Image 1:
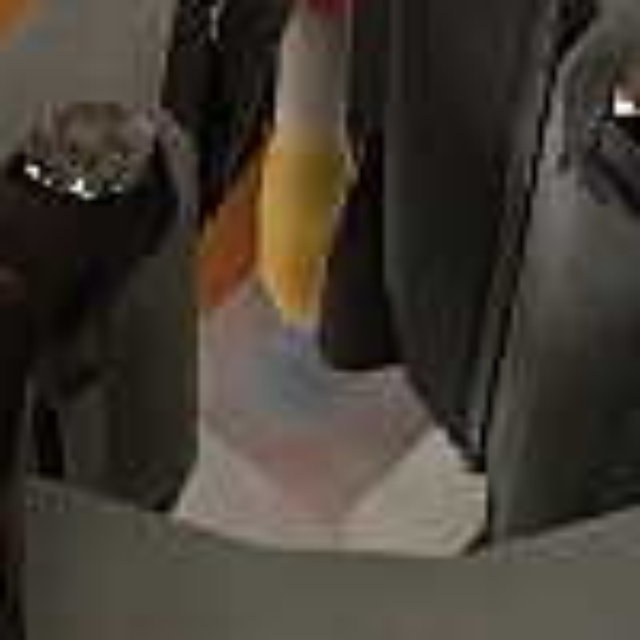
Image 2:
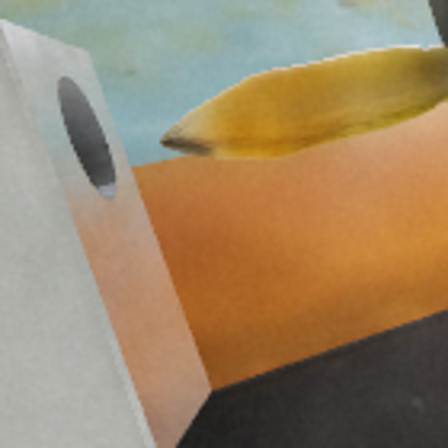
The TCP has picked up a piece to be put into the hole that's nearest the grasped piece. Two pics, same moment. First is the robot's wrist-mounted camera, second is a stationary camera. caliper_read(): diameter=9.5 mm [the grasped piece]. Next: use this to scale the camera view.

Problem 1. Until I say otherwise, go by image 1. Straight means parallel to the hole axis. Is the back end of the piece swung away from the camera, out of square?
Yes

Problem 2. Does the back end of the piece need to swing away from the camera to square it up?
No

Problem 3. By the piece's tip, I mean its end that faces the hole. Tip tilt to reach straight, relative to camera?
8° away from the camera.

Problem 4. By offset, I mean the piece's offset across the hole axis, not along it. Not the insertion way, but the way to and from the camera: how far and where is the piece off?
3.4 mm too far from the camera

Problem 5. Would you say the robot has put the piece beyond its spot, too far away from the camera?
Yes
